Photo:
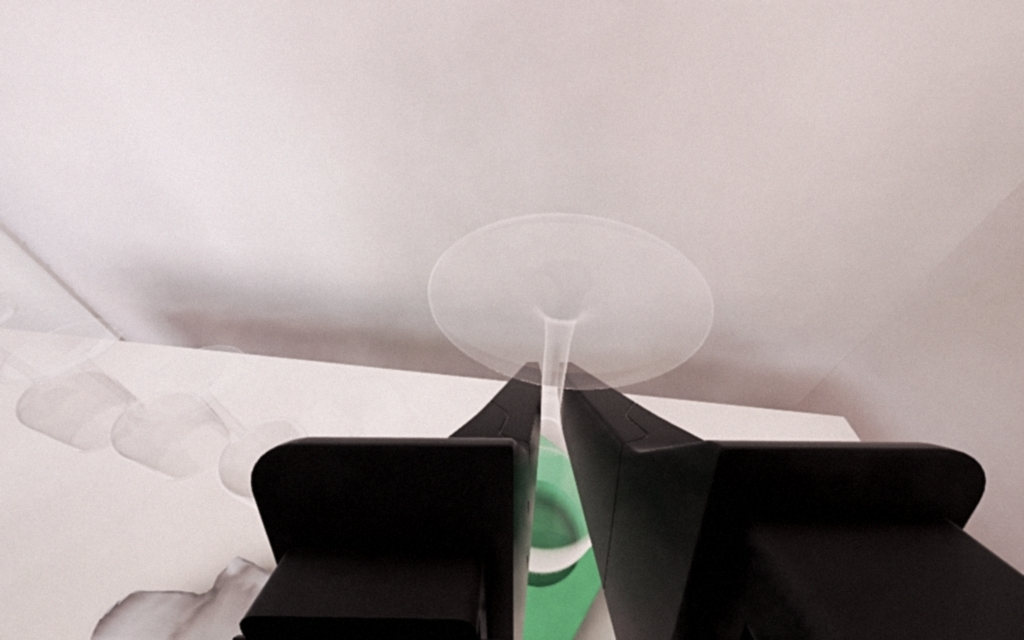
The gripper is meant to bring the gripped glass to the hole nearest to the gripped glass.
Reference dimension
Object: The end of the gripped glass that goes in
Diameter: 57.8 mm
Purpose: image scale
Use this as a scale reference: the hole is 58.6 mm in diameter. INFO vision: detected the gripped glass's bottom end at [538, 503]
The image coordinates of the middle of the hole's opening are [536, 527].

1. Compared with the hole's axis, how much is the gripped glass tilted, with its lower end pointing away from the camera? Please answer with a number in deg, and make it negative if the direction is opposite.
1

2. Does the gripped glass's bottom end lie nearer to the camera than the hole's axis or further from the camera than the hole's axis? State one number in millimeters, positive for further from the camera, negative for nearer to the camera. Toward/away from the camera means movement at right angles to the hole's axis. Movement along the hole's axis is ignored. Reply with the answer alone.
-9.6

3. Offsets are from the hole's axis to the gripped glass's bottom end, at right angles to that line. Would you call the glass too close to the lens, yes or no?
Yes

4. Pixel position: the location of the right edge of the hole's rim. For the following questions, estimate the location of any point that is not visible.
[584, 538]

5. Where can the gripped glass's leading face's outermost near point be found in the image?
[529, 573]

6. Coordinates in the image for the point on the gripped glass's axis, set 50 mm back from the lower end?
[545, 456]

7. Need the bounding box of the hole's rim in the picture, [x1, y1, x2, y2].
[490, 480, 584, 586]

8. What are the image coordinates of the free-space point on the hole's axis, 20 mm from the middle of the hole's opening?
[538, 516]

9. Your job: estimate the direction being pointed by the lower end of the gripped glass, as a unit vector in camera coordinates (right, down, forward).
[0.01, 0.73, 0.68]

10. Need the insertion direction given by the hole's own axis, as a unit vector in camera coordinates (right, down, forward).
[0.01, 0.74, 0.67]

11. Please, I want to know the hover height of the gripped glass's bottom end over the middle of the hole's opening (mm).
66.5 mm

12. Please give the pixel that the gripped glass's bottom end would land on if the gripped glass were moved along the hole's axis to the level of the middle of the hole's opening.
[533, 545]

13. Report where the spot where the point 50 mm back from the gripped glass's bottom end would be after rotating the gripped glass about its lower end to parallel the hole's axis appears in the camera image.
[545, 453]

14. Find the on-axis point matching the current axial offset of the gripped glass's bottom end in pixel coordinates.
[542, 483]
